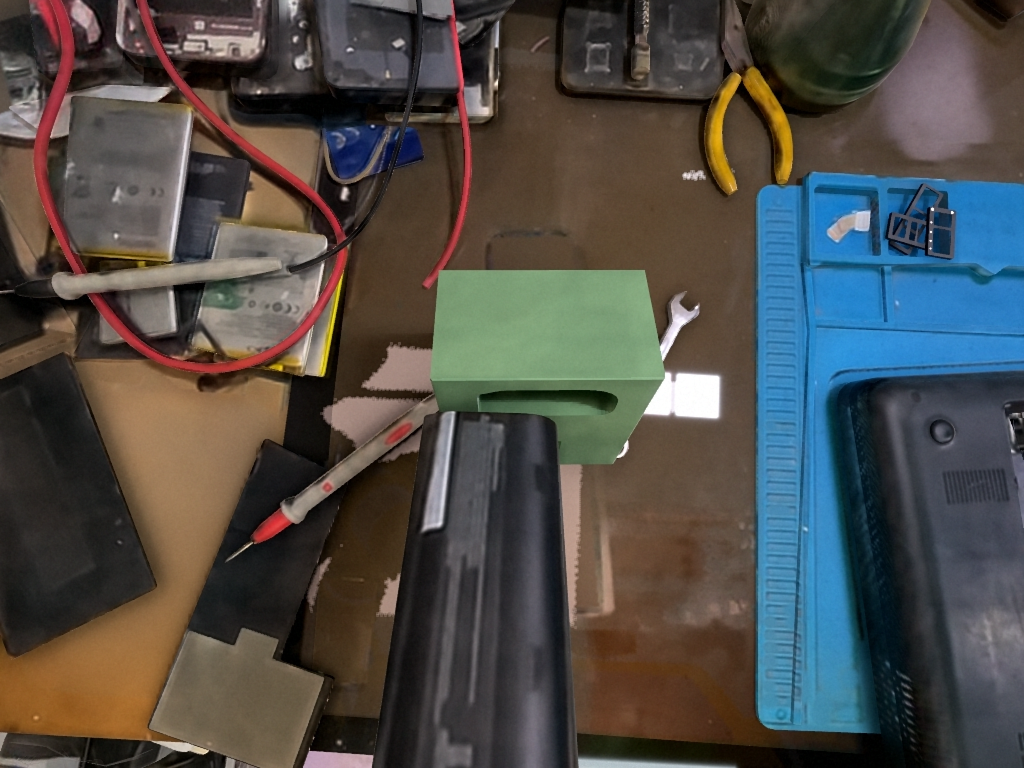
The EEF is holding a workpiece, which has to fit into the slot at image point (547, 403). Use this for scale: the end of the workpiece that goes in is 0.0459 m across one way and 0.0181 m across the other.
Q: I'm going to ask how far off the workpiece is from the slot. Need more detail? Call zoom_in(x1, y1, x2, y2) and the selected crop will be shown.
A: zoom_in(220, 178, 810, 768)
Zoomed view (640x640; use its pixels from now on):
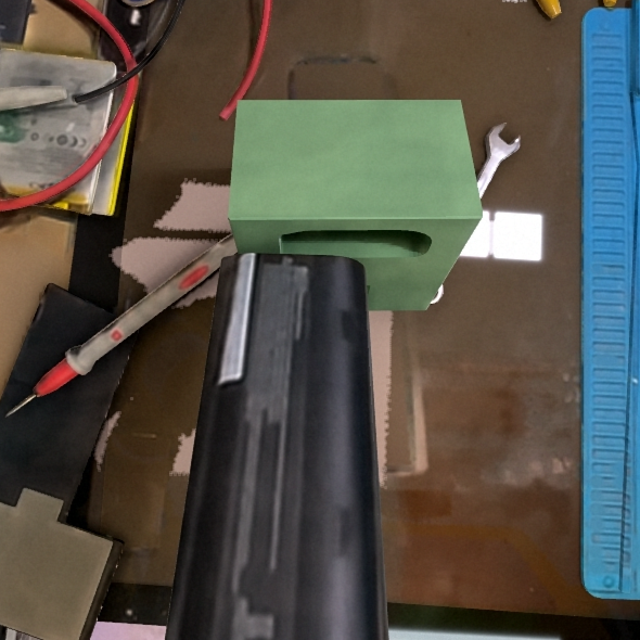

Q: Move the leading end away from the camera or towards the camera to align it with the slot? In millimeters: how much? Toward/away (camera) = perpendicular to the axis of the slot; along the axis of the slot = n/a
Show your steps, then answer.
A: Leading end at (294, 268), slot at (355, 244)
Gap along the axis ≈ 3.5 mm
Pushed straight in, it lands at (294, 258)
Its miss has a component of 12.6 px away from the camera
Scale that way ≈ 1.36 px/mm
Offset = 12.6 / 1.36 = 9.3 mm
Answer: Towards, 9.3 mm

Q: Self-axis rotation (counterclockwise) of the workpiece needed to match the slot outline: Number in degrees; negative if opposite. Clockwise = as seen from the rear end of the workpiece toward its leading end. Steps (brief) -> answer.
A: Across its leading end, its midline runs from (223, 266) to (365, 270)
Matched to the slot, that would run from (223, 267) to (366, 269)
So it's rolled about 2° clockwise
Answer: +2

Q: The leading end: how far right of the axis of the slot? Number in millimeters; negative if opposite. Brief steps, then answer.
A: Leading end at (294, 268), slot at (355, 244)
Gap along the axis ≈ 3.5 mm
Pushed straight in, it lands at (294, 258)
Its miss has a component of 60.9 px left
Scale that way ≈ 3.16 px/mm
Offset = 60.9 / 3.16 = 19.3 mm
Answer: -19.3

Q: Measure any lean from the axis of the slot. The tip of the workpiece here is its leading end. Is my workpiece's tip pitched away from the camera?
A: Yes.

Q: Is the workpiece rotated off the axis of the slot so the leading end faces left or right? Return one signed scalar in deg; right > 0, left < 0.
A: +1

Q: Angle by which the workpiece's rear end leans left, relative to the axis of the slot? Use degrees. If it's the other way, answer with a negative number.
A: +1
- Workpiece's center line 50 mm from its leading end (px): (288, 430)
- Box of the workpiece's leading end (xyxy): [221, 251, 365, 284]
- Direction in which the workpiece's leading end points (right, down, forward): [0.01, -0.79, 0.62]
